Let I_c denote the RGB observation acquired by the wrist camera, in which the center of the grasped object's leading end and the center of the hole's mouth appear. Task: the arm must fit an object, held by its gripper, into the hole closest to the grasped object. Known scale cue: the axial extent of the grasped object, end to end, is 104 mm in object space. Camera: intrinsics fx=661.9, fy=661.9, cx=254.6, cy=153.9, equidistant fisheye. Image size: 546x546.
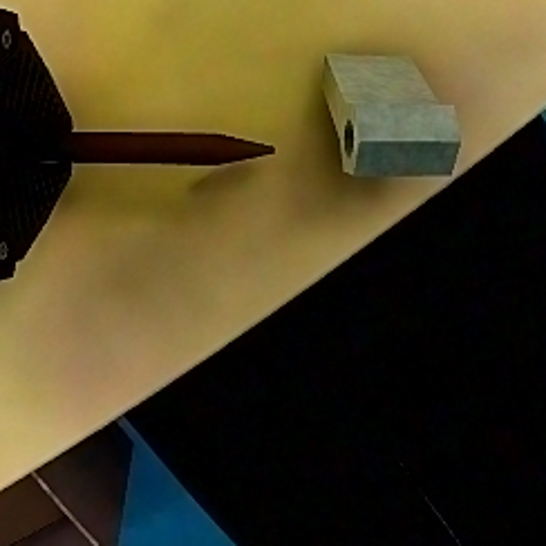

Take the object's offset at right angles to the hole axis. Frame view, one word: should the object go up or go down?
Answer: up

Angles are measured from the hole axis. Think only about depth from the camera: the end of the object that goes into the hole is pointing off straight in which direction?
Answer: Toward the camera
